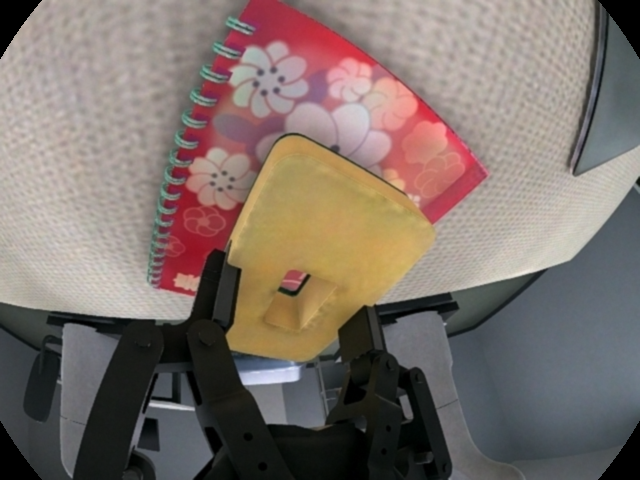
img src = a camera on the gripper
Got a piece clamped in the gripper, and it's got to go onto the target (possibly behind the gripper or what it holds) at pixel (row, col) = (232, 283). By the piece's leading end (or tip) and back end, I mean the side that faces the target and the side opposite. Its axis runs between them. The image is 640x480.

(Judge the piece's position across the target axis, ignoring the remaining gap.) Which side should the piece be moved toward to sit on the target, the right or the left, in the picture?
left
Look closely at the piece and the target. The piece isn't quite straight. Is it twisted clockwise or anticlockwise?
anticlockwise
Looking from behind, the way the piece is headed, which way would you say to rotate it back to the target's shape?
Clockwise.
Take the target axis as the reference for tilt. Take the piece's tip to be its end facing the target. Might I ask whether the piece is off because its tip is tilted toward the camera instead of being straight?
No
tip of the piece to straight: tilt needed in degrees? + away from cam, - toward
-13°
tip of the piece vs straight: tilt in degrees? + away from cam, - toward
+13°
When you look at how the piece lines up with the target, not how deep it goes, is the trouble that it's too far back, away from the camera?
No
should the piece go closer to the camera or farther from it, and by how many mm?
farther from the camera, 9.2 mm
